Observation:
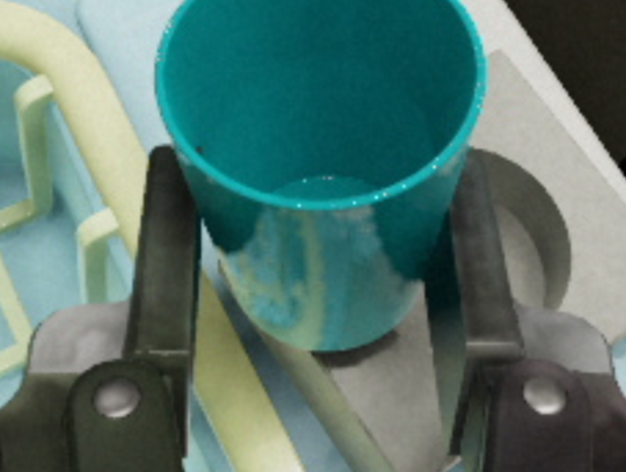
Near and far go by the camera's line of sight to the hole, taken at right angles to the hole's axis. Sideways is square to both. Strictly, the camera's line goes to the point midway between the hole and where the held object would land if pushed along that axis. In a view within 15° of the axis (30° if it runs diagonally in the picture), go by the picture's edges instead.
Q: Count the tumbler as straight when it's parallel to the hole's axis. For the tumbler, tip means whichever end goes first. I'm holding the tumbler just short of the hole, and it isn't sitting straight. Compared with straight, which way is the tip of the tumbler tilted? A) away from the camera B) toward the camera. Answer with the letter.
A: B

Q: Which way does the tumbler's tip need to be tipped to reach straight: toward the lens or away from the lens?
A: Away from the lens, by 7°.

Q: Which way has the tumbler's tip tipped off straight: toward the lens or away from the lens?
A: Toward the lens, by 7°.

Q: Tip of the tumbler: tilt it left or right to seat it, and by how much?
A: Left by 10°

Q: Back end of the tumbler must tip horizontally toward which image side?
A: Right

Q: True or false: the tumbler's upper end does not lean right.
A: true

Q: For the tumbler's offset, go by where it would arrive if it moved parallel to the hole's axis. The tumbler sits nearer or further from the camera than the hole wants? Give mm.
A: Nearer, 13.7 mm.

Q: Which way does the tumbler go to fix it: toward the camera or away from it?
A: Away from the camera, 13.7 mm.

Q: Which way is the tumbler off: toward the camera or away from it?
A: Toward the camera, 13.7 mm.

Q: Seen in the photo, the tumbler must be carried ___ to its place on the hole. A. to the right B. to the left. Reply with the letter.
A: A

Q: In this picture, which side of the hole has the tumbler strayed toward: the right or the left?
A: It has strayed toward the left.
